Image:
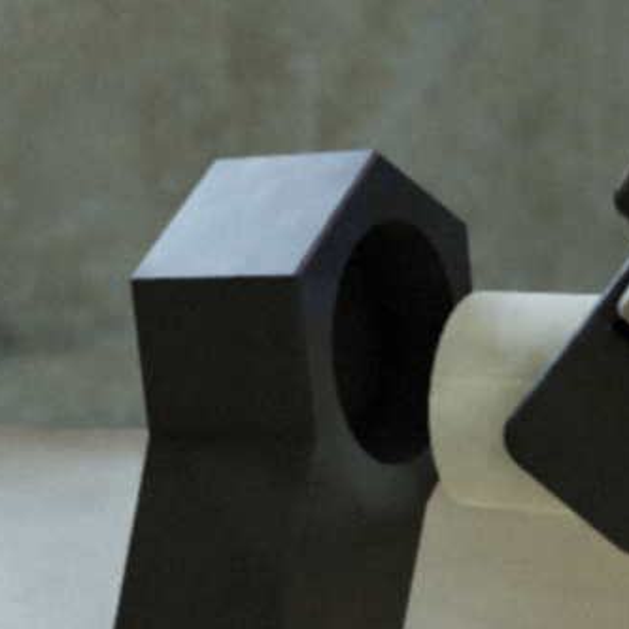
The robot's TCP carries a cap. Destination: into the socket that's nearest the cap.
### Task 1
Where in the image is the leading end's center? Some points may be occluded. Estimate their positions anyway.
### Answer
(476, 398)

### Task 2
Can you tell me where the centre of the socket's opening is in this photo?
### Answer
(397, 342)

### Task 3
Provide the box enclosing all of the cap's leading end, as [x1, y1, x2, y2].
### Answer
[429, 291, 519, 504]

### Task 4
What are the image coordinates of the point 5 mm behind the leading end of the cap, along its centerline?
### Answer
(514, 401)

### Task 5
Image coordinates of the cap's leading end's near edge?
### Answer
(429, 399)

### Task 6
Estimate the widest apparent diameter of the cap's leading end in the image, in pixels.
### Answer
213 px

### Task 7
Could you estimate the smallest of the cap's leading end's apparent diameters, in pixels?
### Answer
89 px

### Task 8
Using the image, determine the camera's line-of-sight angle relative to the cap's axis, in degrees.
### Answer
65.7 degrees

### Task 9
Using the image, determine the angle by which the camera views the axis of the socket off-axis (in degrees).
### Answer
59.7 degrees

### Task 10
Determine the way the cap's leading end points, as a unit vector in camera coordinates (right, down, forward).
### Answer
[-0.84, -0.06, 0.54]

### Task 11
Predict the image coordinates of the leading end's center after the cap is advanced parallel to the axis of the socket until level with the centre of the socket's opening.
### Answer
(422, 397)

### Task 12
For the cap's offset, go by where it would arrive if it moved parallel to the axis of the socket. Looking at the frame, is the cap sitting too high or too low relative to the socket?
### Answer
Too low

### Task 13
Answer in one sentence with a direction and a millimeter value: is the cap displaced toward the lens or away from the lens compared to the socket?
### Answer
It is displaced 6 mm away from the lens.

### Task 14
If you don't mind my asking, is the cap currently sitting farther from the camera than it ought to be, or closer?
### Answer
farther

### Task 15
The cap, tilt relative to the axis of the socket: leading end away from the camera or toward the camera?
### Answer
toward

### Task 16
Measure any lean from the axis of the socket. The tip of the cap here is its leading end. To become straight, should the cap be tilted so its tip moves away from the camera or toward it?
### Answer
It should be tilted so its tip moves away from the camera.
